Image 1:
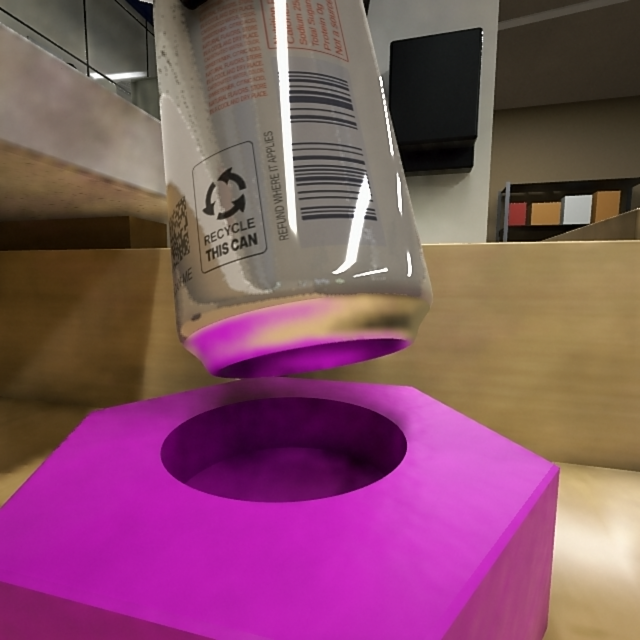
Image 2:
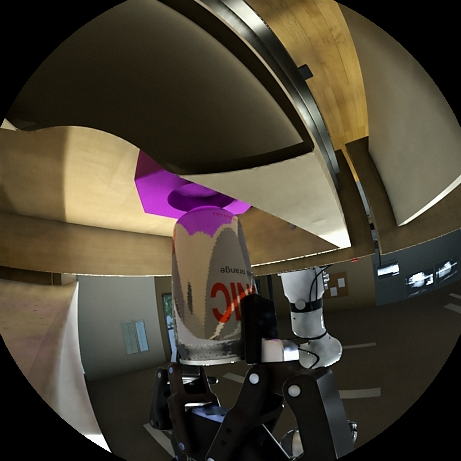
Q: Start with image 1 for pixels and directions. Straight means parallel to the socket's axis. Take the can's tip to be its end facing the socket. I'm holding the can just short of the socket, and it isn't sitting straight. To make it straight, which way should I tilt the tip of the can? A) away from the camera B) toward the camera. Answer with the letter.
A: A

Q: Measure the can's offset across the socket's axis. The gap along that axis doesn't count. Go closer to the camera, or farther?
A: Farther.

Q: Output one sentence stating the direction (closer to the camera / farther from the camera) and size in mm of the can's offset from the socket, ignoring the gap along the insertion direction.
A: The can is 6.0 mm closer to the camera.

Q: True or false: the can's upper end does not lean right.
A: true

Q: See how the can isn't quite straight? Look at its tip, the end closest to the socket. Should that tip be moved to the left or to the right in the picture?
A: Left

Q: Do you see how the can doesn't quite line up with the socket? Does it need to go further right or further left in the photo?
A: It needs to go further left.
